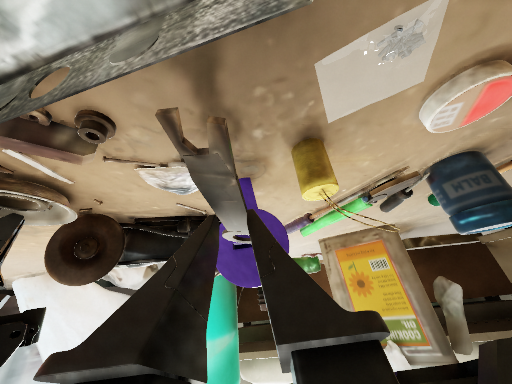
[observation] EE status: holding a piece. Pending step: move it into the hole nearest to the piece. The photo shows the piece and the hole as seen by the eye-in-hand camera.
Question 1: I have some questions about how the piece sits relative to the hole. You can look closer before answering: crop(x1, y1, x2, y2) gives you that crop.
crop(210, 180, 310, 280)
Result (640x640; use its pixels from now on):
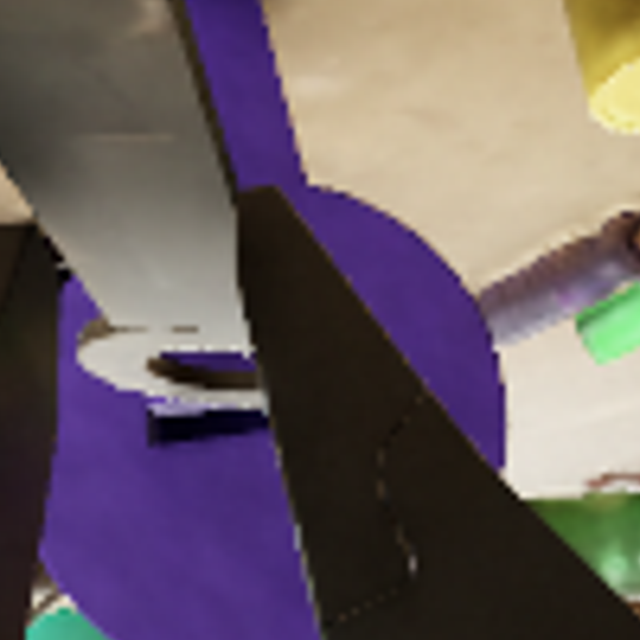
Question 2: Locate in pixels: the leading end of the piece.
(242, 396)
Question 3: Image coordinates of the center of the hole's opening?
(257, 410)
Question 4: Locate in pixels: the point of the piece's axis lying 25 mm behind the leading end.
(222, 350)
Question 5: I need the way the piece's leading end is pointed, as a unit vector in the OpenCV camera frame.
[0.07, 0.47, 0.88]
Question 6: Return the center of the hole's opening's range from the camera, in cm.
21.6 cm
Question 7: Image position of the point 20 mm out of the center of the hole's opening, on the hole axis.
(241, 384)
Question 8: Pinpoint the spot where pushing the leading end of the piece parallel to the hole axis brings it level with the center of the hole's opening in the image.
(266, 435)
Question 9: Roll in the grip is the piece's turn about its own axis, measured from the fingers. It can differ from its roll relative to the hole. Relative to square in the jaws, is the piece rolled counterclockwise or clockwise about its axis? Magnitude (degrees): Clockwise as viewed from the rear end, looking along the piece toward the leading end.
11° clockwise
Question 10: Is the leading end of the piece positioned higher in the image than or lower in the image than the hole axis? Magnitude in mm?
4.2 mm lower
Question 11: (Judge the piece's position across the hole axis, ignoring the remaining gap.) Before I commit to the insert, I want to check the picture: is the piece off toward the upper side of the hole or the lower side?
It's off toward the lower side in the picture.
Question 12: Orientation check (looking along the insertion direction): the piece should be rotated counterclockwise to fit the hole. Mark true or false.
True
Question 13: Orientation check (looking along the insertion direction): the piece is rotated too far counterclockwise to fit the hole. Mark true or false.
False
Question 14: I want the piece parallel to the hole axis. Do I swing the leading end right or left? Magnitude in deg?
1° right
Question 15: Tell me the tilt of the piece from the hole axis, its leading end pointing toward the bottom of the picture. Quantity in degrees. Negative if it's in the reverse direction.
1
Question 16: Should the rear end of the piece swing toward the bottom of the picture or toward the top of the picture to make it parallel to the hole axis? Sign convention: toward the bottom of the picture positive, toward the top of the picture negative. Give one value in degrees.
1
